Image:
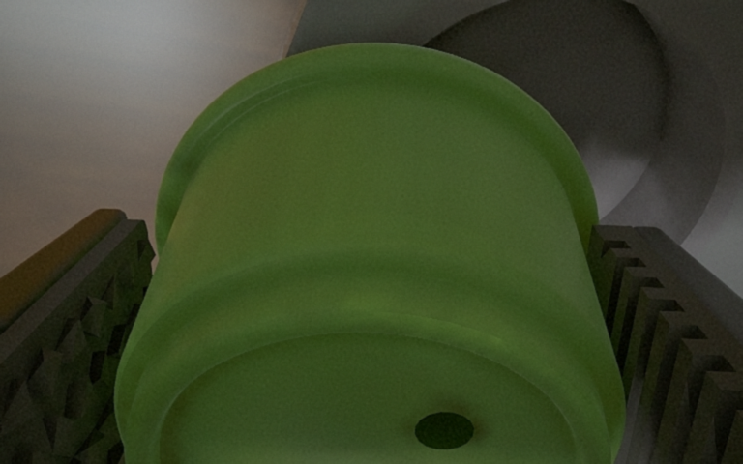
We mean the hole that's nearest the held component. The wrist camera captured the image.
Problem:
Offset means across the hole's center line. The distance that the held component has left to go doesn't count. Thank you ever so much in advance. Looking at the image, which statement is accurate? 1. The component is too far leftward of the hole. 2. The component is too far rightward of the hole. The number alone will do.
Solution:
1
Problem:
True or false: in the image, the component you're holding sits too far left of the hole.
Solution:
True
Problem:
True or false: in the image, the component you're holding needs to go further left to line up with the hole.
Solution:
False
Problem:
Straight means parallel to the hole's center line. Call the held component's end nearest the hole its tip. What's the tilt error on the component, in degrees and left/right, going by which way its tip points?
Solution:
4.5° right
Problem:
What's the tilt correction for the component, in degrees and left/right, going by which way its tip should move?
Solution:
4.5° left
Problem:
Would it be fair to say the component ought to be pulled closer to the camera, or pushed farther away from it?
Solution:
pushed
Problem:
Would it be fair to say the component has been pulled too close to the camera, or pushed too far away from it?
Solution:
pulled
